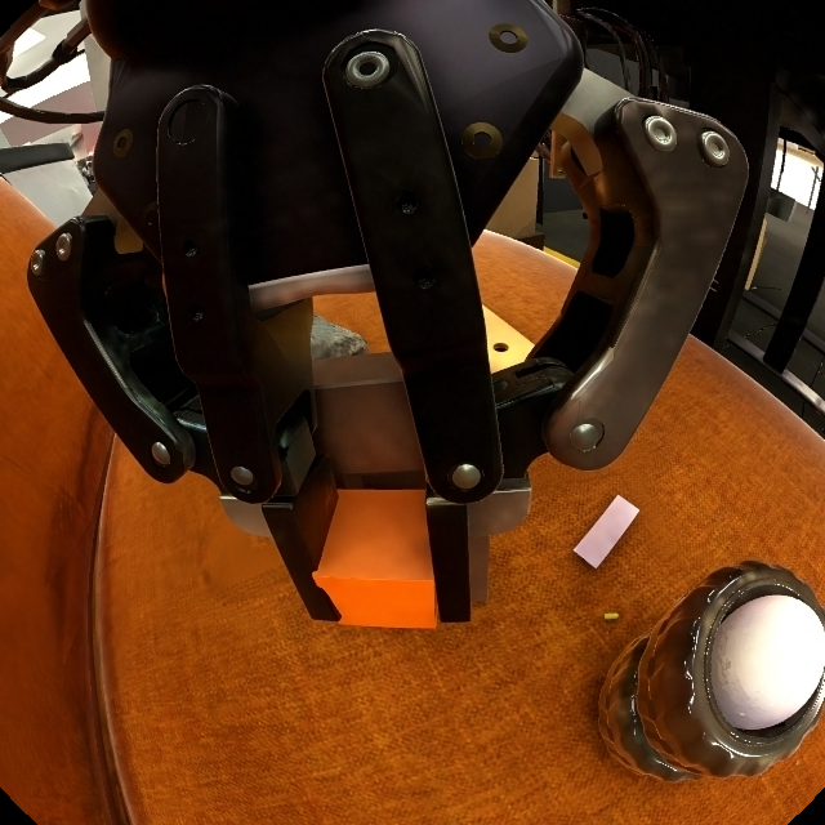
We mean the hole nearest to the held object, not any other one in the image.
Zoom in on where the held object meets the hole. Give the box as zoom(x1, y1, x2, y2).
zoom(230, 430, 490, 690)
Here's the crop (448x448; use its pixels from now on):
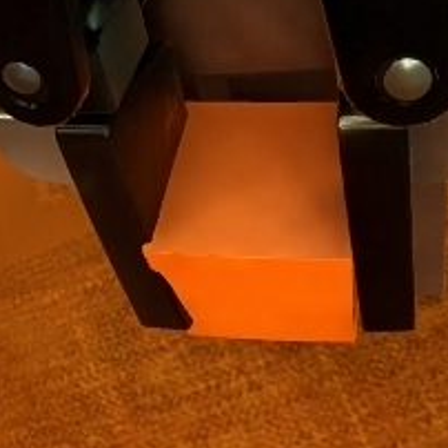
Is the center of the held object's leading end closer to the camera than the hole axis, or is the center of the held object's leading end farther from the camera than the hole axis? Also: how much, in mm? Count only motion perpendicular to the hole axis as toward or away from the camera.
1.0 mm farther
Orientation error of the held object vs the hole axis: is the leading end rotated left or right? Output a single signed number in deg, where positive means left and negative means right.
+2
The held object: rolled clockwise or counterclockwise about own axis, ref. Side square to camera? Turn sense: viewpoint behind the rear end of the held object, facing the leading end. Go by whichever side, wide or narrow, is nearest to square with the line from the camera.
Counterclockwise
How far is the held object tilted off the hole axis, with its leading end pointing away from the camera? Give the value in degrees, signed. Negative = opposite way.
-8
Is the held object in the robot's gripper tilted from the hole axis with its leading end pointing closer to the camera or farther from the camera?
Closer
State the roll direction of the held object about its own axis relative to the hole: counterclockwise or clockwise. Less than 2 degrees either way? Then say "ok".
Clockwise
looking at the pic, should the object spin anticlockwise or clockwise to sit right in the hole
anticlockwise
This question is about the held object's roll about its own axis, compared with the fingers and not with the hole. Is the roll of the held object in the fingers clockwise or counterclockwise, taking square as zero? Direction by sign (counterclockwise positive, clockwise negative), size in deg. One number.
-3
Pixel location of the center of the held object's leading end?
(275, 157)
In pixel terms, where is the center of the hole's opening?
(304, 147)
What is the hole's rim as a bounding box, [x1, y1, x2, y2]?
[193, 64, 402, 212]
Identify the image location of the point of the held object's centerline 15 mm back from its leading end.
(265, 239)
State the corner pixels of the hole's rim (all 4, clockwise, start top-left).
(193, 75), (393, 64), (402, 207), (231, 212)
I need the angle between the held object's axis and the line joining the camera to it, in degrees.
52
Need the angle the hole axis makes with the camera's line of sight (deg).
42
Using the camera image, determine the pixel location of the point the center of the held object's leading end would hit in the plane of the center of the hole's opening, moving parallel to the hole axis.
(276, 148)
